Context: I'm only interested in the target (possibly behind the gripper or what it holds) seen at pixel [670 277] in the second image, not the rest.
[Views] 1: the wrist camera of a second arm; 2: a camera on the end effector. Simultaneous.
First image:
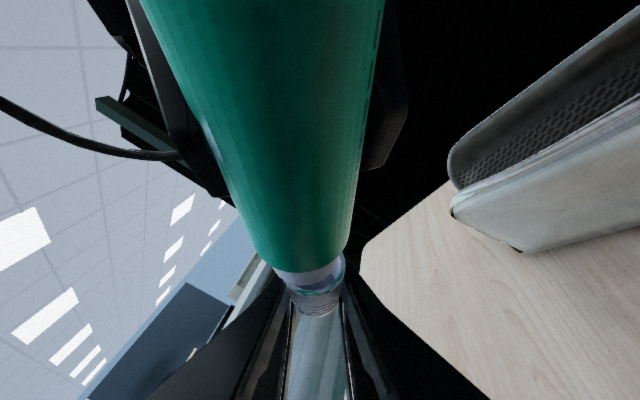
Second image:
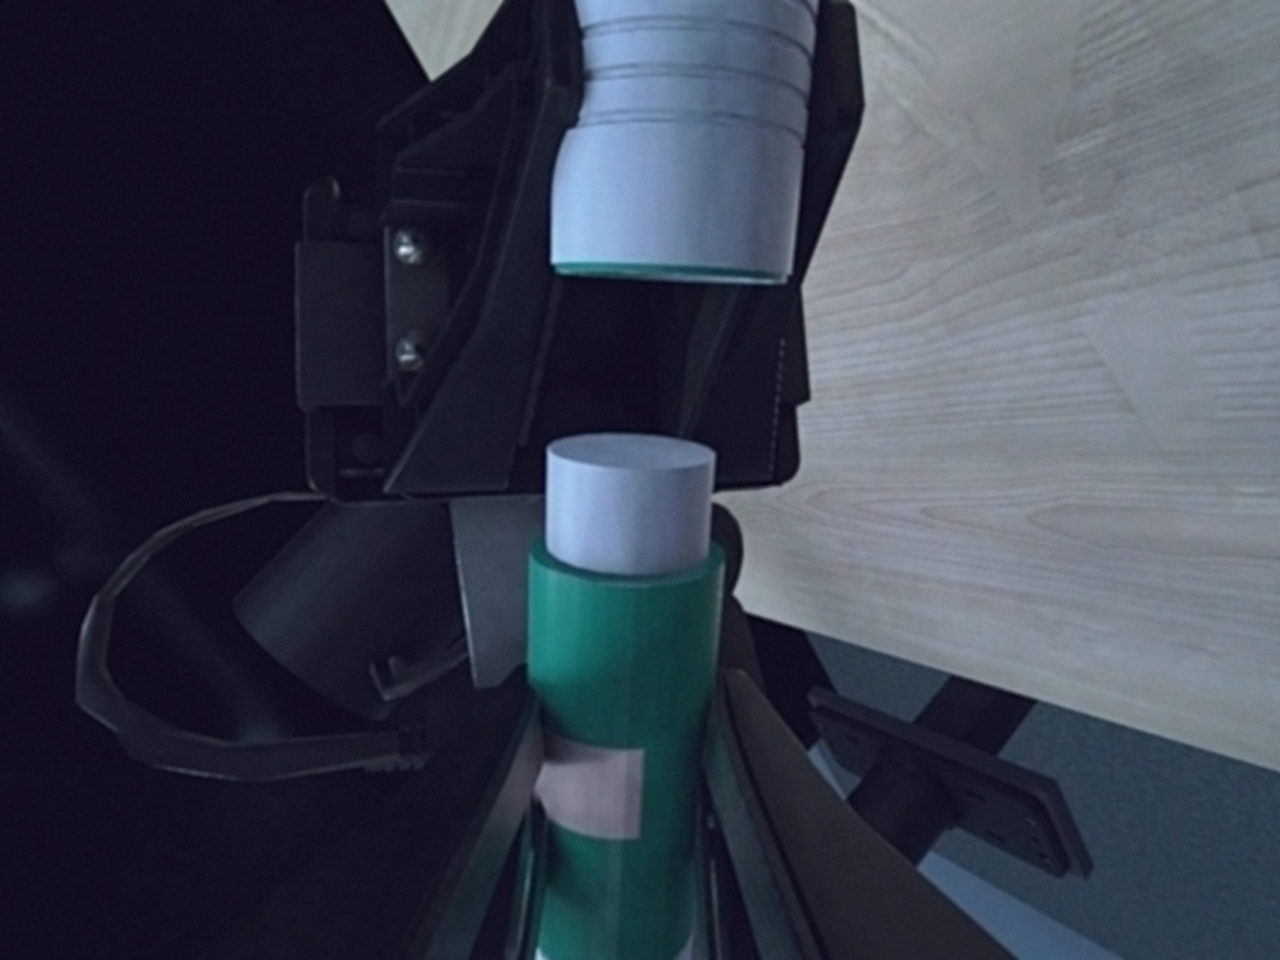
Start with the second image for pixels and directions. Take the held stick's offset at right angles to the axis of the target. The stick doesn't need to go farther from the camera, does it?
No, it doesn't.

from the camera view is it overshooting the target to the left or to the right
to the left

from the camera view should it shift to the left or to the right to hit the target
to the right
